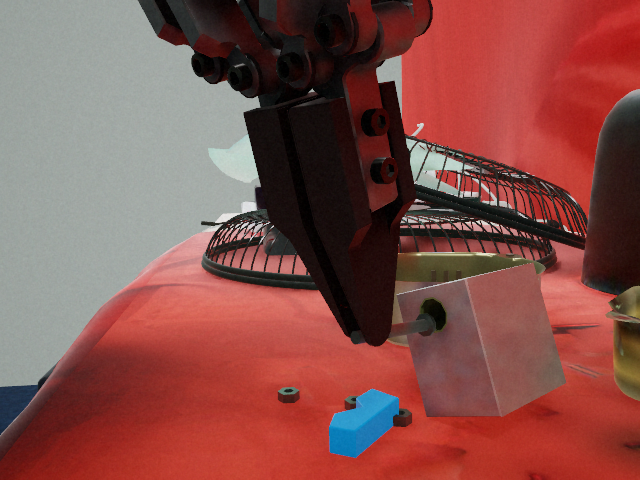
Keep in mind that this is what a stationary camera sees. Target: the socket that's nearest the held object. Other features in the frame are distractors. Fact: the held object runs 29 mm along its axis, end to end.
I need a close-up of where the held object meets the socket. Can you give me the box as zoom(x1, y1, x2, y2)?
zoom(370, 280, 470, 380)
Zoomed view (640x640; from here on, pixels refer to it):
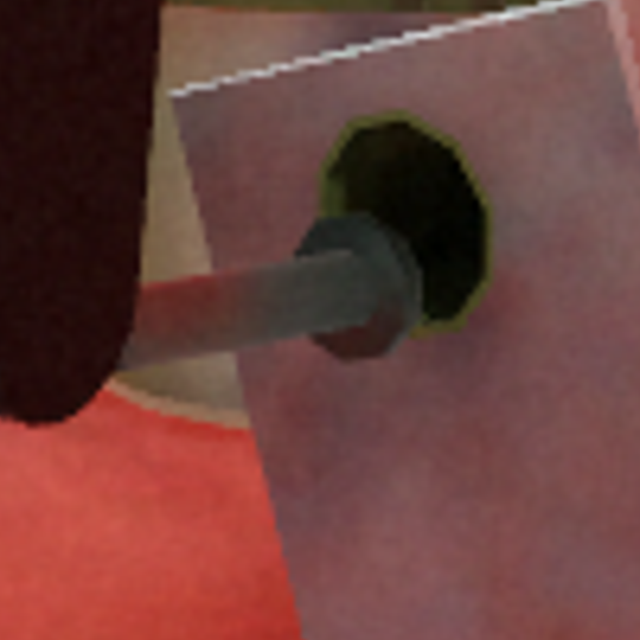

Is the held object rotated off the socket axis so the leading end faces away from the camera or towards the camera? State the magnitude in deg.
away, 2.2°

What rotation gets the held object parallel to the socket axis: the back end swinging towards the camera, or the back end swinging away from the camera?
away

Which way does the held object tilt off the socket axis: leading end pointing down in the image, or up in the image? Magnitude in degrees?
down, 4.0°

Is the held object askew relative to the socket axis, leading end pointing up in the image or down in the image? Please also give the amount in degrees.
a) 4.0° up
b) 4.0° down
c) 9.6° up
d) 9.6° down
b

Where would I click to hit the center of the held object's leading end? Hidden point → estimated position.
(383, 281)

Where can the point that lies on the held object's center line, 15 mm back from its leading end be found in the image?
(149, 325)

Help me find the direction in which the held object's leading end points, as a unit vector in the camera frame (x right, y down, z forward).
[0.75, -0.02, 0.66]

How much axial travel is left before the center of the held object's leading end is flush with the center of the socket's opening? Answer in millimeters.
2 mm

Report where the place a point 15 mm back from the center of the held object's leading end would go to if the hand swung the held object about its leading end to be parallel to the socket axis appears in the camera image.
(146, 353)

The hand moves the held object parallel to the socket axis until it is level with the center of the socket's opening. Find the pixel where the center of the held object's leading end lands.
(408, 274)
